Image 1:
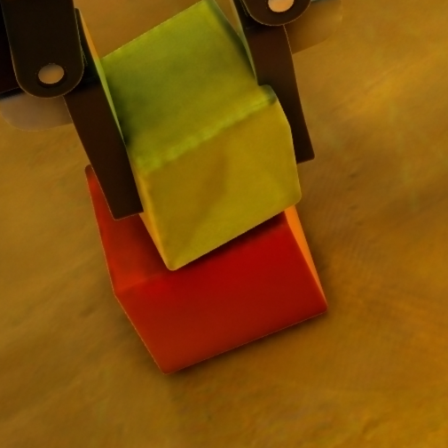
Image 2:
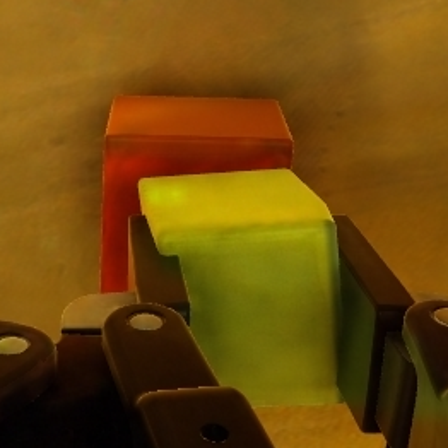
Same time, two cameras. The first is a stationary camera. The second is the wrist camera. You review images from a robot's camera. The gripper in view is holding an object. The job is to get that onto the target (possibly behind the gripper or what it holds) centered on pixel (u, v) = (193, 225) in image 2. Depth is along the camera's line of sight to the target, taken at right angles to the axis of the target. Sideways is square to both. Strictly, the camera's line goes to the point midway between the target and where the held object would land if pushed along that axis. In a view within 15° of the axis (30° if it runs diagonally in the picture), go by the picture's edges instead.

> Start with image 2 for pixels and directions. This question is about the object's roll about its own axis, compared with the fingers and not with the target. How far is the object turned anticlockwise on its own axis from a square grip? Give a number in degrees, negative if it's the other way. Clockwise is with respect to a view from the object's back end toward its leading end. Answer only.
9
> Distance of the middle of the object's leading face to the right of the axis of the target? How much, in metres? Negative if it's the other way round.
0.0050
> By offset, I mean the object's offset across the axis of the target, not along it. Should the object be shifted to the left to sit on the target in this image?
Yes
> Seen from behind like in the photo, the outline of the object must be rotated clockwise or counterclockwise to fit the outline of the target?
clockwise
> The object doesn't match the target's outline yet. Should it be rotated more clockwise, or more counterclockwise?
It should be rotated more clockwise.
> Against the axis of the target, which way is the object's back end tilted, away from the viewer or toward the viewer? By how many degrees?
toward, 1 degree
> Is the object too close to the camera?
No.
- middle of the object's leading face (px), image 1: x=207, y=184
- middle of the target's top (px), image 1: x=182, y=194
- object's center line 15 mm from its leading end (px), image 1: x=183, y=134
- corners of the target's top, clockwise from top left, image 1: x=78, y=165, x=247, y=98, x=292, y=225, x=113, y=295
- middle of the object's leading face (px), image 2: x=222, y=249
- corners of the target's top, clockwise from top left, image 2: x=101, y=134, x=295, y=139, x=280, y=311, x=98, y=303
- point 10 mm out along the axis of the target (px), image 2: x=195, y=247
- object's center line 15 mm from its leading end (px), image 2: x=228, y=284
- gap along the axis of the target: 0.0033 m
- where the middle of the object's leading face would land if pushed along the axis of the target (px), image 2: x=220, y=241
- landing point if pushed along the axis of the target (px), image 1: x=212, y=195
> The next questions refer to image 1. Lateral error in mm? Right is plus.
5.3 mm
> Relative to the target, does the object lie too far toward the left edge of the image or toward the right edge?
It lies too far toward the right edge.
